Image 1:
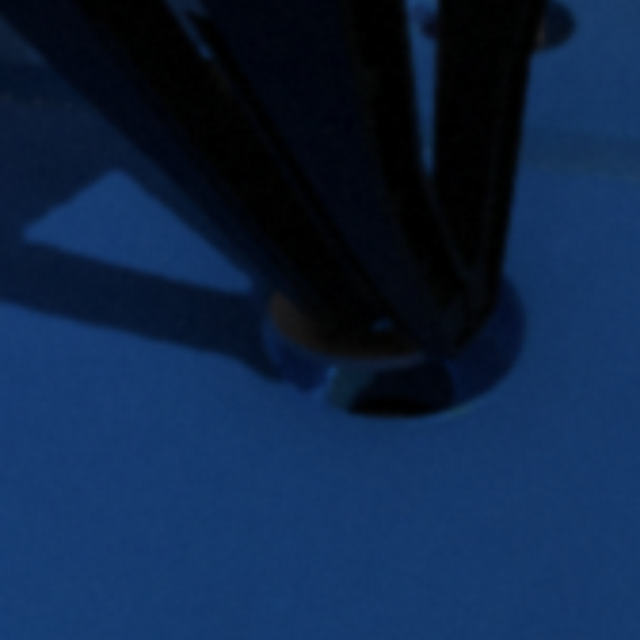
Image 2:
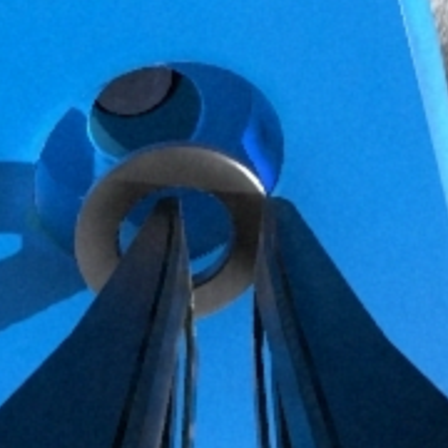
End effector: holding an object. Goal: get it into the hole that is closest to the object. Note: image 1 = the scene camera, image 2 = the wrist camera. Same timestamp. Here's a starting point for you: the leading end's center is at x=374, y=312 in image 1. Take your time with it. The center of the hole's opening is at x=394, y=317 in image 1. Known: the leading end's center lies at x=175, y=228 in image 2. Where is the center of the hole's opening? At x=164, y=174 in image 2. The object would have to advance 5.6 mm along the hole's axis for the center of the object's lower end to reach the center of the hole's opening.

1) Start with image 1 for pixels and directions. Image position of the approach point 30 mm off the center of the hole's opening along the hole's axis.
x=395, y=153

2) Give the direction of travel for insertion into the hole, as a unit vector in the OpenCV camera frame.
[0.03, 0.83, 0.56]

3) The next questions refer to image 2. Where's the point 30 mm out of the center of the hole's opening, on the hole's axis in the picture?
x=219, y=352

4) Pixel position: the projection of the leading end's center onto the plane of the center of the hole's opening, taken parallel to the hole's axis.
x=167, y=202

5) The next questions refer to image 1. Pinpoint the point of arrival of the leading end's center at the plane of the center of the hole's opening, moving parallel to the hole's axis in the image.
x=374, y=339

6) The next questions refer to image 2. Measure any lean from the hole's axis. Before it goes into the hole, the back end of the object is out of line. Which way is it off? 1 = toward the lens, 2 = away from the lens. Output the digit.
1

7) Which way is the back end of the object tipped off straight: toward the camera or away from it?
The back end is tipped toward the camera.

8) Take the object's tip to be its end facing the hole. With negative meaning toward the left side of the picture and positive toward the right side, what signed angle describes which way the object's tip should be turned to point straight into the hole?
-6°

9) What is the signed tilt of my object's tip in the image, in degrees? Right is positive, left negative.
6°

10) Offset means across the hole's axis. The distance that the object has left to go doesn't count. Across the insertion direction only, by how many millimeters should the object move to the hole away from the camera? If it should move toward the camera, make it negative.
-5.6 mm

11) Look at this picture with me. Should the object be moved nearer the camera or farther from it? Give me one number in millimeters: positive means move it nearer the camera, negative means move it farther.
+5.6 mm

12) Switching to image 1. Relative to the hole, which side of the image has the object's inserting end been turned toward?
Right

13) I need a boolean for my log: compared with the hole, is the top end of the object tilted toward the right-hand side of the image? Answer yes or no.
no

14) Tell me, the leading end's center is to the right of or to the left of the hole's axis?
left
